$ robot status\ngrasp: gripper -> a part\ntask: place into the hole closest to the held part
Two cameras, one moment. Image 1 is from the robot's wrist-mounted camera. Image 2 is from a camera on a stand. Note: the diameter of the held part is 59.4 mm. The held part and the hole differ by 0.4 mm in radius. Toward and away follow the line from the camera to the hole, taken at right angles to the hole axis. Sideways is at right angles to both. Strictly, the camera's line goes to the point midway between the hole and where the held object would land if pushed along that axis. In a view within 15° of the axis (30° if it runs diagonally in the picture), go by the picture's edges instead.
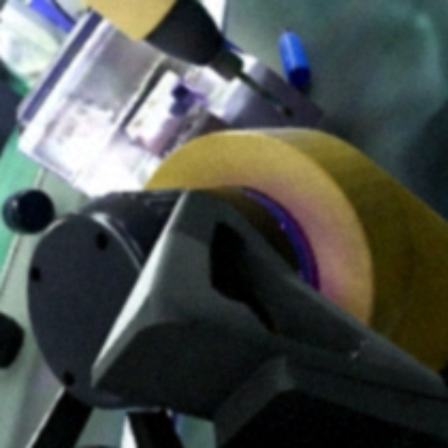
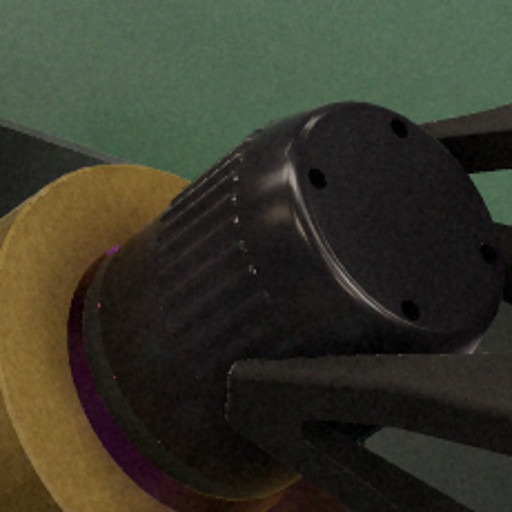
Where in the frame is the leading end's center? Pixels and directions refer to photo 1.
[234, 275]

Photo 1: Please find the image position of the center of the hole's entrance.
[236, 276]

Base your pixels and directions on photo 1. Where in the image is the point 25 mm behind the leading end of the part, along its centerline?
[185, 288]

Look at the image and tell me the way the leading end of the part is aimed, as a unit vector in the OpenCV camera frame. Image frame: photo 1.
[0.58, 0.05, 0.81]

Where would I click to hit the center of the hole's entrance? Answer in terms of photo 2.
[189, 378]

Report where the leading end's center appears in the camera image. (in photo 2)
[198, 369]

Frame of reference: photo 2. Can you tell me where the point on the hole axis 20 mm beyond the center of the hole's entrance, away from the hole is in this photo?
[254, 338]

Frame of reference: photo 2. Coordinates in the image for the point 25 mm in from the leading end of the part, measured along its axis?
[275, 312]

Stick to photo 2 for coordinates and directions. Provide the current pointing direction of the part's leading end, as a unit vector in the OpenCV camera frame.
[-0.62, 0.51, 0.59]

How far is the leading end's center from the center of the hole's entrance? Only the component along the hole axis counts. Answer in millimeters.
2.2 mm

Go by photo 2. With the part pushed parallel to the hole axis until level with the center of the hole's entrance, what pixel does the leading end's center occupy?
[191, 373]

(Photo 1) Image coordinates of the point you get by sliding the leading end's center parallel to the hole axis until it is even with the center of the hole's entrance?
[238, 273]

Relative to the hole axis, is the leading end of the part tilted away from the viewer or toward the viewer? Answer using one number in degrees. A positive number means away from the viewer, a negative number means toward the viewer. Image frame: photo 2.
1

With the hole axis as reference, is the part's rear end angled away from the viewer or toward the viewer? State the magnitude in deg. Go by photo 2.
1 degree toward

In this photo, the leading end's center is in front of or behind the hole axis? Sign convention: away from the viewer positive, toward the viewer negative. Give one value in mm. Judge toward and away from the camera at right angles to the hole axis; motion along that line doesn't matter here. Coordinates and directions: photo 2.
1.2

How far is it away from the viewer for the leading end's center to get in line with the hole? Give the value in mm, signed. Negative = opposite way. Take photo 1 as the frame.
1.2

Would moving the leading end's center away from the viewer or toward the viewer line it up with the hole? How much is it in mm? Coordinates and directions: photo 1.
1.2 mm away
